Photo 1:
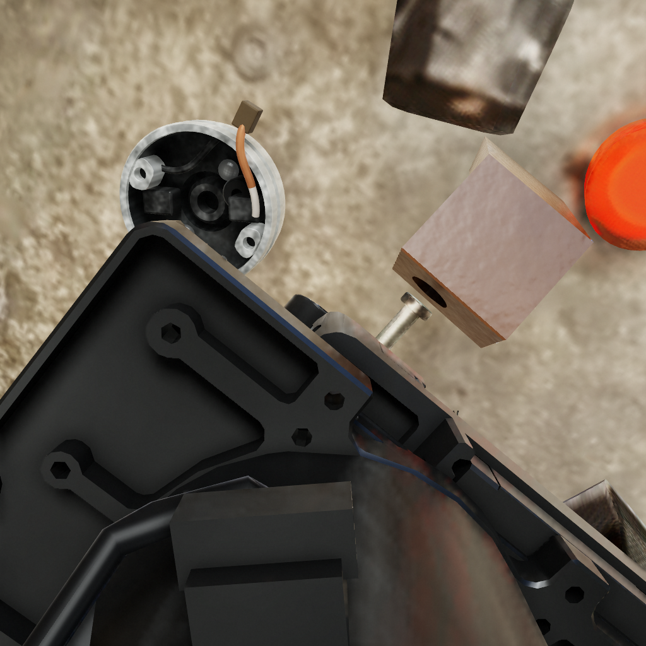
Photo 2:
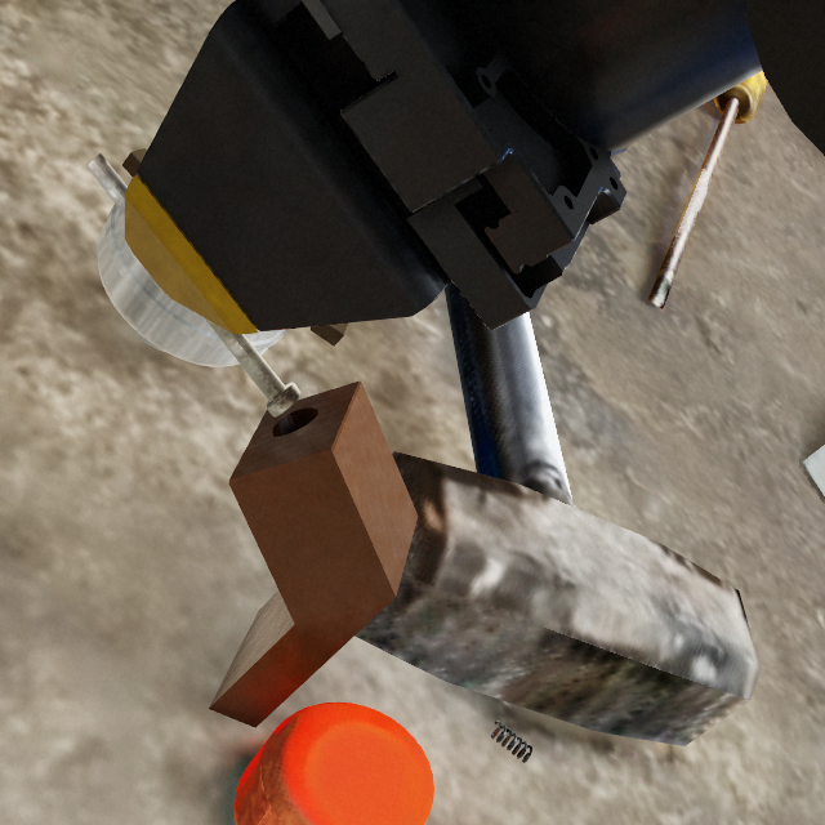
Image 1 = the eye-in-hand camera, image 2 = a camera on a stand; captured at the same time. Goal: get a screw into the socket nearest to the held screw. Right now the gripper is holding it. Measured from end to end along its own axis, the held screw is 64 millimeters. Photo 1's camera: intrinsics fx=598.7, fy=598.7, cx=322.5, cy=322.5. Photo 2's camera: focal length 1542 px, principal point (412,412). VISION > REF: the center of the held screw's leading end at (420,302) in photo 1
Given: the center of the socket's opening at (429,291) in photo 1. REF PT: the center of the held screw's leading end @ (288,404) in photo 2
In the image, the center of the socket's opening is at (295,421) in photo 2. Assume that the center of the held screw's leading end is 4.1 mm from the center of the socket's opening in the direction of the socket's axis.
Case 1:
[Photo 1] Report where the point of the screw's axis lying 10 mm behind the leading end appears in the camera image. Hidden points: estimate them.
(395,329)
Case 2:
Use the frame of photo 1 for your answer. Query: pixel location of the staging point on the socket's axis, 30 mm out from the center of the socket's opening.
(356,371)
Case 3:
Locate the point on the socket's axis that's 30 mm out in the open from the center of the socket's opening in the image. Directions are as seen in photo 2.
(239,294)
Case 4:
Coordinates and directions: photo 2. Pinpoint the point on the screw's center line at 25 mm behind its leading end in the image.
(214,311)
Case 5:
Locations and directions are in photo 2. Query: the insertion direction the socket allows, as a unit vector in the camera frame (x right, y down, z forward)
[0.36, 0.87, 0.34]
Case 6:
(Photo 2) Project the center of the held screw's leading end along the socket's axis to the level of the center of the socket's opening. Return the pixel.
(295,421)
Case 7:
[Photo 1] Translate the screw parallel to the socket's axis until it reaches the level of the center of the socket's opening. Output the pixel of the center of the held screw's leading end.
(429,291)
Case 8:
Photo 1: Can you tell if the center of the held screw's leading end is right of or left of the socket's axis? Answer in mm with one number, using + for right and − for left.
0.0
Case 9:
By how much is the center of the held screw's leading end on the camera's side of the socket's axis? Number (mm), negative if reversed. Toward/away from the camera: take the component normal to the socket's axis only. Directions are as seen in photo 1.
+0.1
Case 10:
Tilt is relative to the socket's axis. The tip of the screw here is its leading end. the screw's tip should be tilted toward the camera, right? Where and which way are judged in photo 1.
no
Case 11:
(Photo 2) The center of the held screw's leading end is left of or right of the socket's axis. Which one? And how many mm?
0.1 mm right
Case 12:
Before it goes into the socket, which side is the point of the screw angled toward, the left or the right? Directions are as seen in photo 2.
It's angled toward the right.
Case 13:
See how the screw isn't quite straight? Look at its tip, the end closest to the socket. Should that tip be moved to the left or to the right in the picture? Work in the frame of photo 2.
Left
